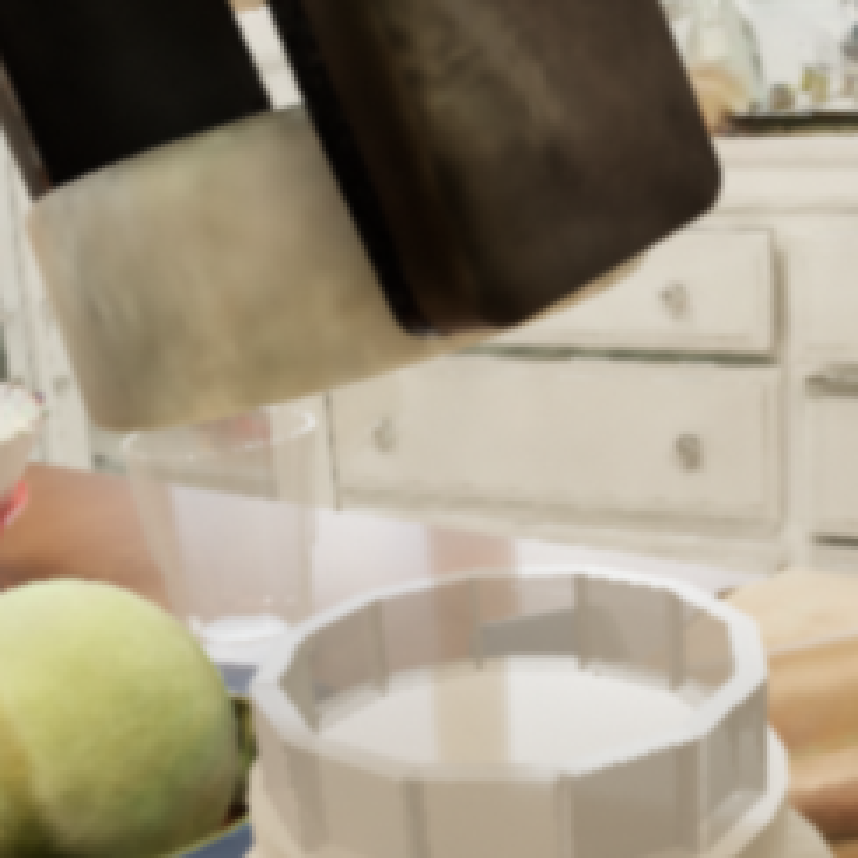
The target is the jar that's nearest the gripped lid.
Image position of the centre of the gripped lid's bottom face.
[369, 339]
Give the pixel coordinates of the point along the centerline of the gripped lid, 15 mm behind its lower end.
[306, 134]
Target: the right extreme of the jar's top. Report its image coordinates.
[762, 628]
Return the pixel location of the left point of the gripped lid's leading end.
[98, 423]
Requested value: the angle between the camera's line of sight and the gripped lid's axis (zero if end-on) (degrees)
84 degrees
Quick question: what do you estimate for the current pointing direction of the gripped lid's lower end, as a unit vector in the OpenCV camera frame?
[0.28, 0.94, 0.20]
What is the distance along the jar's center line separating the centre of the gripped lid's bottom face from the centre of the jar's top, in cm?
2.08 cm
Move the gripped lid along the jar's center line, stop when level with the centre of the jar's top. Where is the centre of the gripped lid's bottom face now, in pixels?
[396, 616]
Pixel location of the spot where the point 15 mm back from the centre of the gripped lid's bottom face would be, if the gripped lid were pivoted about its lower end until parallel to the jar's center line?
[350, 125]
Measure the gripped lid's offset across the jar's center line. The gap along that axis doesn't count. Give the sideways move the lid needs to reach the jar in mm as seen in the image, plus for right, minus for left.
+7.7 mm
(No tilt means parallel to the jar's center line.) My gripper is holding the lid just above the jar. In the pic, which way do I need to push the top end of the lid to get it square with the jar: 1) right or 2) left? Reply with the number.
1
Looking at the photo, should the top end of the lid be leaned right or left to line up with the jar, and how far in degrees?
Right, 12°
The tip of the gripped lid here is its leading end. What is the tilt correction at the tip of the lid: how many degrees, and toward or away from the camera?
3° away from the camera
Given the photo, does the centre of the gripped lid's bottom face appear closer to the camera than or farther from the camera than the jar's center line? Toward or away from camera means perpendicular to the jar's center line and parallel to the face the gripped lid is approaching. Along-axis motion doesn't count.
farther
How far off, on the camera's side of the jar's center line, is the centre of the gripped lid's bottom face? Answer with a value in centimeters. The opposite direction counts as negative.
-0.87
